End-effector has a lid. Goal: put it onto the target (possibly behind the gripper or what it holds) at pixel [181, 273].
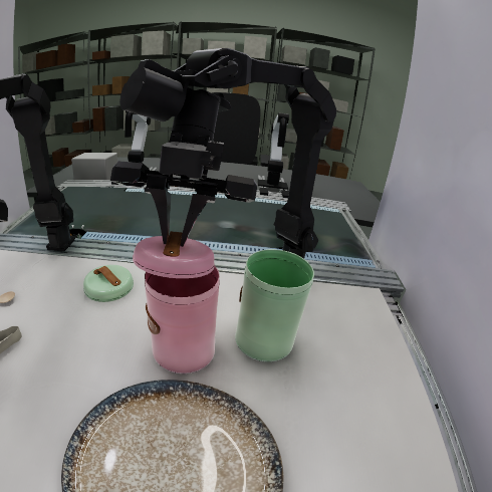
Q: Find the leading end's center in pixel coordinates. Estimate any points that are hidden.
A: [173, 261]

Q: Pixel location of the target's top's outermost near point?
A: [182, 298]

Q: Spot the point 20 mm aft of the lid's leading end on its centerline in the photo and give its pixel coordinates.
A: [175, 247]

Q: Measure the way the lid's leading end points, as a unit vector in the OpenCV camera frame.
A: [-0.16, 0.91, 0.37]

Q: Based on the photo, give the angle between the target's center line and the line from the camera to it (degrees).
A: 54.8

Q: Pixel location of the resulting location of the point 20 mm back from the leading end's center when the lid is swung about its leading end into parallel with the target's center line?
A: [173, 249]

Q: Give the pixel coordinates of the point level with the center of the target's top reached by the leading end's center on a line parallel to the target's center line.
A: [173, 270]

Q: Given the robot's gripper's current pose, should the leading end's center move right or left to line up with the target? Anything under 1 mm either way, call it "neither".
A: Right

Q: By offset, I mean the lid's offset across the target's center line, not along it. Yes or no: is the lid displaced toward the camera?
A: No

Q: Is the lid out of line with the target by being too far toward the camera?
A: No

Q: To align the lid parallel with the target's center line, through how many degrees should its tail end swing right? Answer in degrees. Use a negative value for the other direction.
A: -6.6

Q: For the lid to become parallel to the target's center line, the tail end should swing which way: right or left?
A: Left

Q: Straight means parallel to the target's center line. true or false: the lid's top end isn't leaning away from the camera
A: false

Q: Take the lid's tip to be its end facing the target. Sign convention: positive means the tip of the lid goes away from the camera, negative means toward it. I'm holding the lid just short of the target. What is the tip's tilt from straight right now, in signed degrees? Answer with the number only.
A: -12.1
